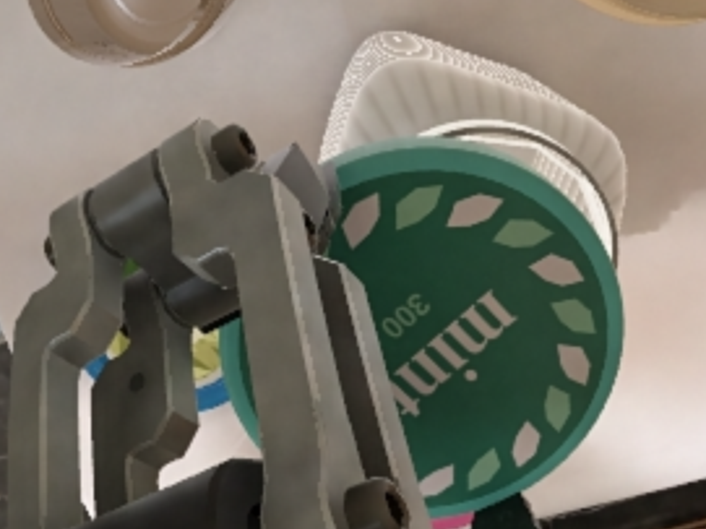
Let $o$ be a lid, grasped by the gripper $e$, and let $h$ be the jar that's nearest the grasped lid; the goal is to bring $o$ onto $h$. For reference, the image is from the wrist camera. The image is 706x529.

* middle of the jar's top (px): (484, 266)
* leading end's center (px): (421, 331)
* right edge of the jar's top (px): (617, 225)
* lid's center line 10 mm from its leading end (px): (425, 350)
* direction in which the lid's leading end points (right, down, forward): [-0.10, -0.27, 0.96]
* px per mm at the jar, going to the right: 3.3
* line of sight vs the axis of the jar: 22°
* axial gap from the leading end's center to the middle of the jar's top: 61.7 mm
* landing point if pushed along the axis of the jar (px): (407, 243)
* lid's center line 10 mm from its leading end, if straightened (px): (424, 351)
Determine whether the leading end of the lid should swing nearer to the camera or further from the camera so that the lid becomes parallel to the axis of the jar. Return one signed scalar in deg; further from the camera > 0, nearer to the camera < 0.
-1
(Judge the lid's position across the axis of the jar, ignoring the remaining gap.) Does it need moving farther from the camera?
Yes.
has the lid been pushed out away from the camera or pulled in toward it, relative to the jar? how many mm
pulled in toward the camera, 14.0 mm
